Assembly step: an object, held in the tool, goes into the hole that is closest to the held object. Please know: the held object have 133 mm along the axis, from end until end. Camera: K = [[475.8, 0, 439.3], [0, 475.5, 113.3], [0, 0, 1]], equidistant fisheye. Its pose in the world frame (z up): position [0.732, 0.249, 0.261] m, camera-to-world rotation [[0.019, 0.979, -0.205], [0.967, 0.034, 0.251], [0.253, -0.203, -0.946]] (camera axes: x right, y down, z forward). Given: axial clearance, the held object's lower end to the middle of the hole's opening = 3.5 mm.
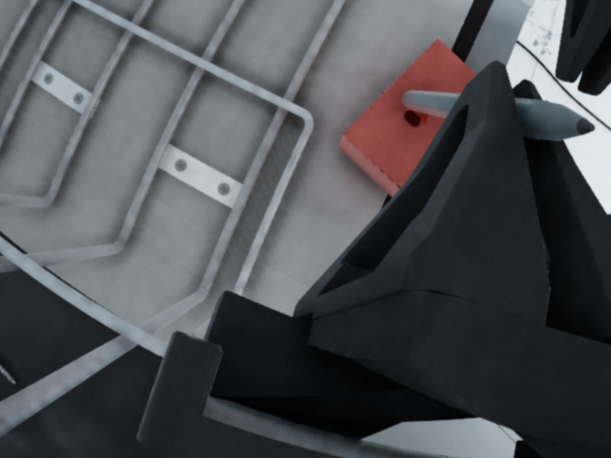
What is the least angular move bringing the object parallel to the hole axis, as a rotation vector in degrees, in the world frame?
[4, -15, 0]
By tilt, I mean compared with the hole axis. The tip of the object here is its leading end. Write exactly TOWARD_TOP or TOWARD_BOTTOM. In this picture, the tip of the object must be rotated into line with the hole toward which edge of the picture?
TOWARD_BOTTOM
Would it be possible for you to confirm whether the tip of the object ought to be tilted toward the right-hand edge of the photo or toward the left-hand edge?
It ought to be tilted toward the right-hand edge.
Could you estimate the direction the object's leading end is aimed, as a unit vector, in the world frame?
[-0.27, -0.06, -0.96]
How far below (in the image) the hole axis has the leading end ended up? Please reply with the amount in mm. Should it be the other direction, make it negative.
-6
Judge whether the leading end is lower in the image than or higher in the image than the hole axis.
higher
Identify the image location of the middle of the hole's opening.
(416, 114)
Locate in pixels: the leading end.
(410, 99)
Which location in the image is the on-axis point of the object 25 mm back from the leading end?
(426, 102)
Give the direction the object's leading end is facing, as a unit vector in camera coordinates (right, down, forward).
[-0.31, -0.07, 0.95]
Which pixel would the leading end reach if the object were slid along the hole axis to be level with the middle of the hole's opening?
(409, 101)
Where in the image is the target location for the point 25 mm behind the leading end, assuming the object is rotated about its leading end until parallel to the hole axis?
(423, 85)
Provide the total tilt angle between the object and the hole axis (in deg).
16°
